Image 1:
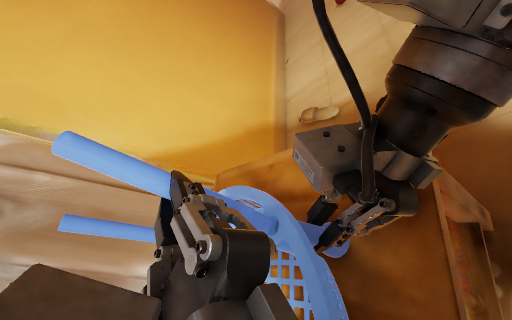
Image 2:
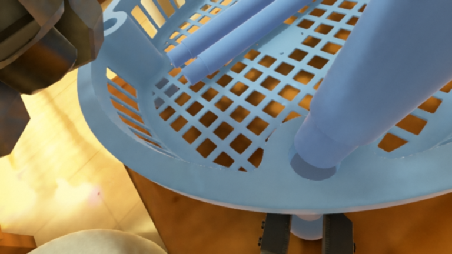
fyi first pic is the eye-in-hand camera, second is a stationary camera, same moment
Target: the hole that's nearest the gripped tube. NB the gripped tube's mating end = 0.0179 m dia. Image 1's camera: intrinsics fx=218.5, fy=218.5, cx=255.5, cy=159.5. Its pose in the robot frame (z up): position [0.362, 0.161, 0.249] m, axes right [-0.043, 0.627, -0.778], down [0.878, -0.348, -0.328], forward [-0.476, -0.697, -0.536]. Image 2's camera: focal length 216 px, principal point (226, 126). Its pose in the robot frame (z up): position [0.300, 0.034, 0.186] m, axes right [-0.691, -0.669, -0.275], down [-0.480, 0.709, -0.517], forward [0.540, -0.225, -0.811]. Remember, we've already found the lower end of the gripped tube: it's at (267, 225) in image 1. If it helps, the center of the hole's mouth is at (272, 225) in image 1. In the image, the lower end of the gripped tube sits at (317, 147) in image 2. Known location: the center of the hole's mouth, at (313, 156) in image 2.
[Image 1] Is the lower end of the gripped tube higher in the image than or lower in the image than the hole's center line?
Lower

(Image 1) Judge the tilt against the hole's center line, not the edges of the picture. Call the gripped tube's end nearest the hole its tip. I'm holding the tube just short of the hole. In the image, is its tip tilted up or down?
Down

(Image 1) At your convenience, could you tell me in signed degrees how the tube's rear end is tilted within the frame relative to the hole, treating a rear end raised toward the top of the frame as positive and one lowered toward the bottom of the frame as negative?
+9°

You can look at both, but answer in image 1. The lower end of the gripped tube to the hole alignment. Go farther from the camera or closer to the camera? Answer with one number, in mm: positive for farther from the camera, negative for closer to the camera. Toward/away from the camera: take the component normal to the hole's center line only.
-2

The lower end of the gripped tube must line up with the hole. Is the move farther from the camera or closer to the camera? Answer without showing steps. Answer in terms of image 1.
Closer

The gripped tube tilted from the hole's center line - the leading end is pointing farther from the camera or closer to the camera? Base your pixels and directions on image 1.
Closer

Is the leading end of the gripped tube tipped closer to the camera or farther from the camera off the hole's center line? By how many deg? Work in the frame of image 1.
18° closer
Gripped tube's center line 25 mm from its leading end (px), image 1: (244, 216)
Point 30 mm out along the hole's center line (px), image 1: (247, 219)
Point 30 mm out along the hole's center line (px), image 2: (319, 112)
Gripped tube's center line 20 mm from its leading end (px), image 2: (344, 115)
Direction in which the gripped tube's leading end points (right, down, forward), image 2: [-0.06, 0.56, 0.83]
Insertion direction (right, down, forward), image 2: [0.27, 0.52, 0.81]
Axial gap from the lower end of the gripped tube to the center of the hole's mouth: 3 mm
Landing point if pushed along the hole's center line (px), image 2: (316, 150)
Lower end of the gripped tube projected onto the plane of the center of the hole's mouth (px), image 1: (270, 226)

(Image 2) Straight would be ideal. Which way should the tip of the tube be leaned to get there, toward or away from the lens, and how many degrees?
Away from the lens, 8°

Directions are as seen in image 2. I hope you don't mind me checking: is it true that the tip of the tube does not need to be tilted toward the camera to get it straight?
Yes
